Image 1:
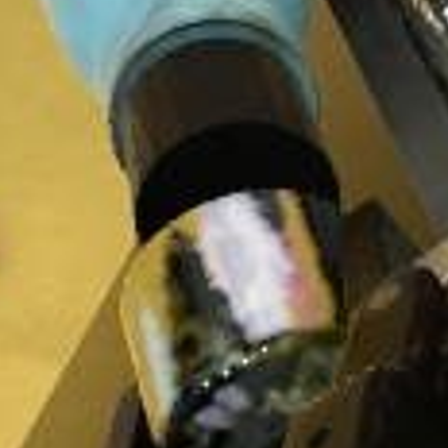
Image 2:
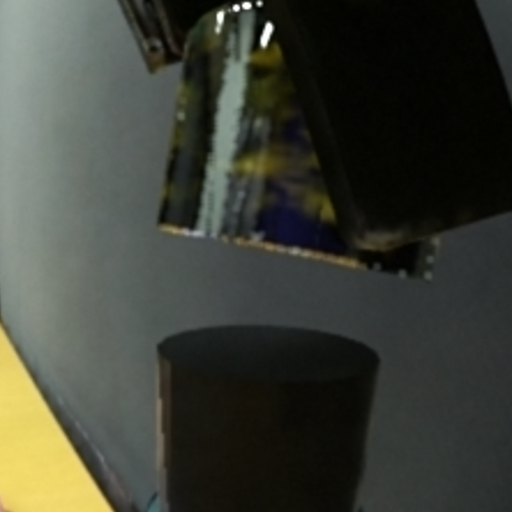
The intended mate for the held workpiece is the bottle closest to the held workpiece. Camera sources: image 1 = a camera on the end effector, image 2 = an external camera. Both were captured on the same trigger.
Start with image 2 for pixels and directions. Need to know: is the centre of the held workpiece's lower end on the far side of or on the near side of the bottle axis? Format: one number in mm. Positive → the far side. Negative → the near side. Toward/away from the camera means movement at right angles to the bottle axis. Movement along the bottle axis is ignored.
-2.7

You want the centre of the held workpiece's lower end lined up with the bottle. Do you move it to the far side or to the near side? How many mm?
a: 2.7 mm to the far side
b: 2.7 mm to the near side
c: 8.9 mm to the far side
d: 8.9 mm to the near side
a

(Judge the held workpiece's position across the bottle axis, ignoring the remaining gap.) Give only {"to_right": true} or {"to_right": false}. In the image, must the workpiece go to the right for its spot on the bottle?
{"to_right": false}

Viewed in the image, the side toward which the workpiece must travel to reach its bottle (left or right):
Left

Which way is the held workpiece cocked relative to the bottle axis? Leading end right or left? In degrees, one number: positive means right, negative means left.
-9
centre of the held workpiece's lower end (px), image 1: (245, 287)
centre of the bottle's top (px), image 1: (238, 213)
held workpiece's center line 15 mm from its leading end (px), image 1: (271, 358)
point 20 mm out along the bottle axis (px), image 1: (258, 288)
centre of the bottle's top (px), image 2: (268, 346)
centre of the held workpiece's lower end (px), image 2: (294, 253)
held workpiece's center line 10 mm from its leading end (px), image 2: (306, 184)
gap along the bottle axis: 14.1 mm
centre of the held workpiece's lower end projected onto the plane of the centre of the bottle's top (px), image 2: (290, 352)
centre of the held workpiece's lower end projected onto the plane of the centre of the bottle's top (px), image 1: (232, 235)

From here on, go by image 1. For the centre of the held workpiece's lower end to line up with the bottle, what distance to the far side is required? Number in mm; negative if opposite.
-3.9

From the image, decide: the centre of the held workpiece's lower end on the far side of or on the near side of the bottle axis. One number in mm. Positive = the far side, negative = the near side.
3.9
